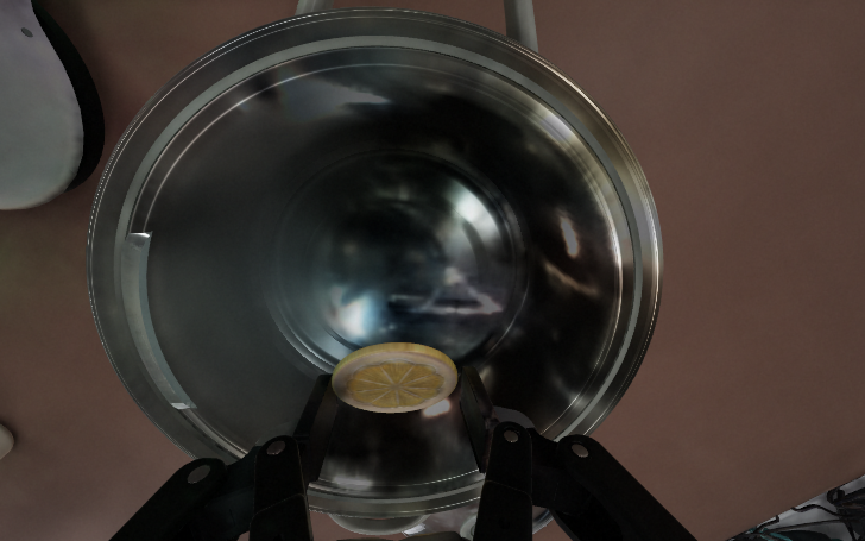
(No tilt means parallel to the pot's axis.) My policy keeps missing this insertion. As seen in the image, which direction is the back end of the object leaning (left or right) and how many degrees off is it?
Right, 2 degrees

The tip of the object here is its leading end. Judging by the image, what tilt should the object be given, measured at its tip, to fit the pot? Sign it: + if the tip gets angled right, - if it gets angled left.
2°

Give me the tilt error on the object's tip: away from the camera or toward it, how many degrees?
Toward the camera, 20°

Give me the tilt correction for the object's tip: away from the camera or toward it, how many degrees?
Away from the camera, 20°

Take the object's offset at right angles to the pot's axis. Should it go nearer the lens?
Yes

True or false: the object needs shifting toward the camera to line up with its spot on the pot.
True

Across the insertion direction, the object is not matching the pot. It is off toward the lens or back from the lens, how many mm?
Back from the lens, 12 mm.
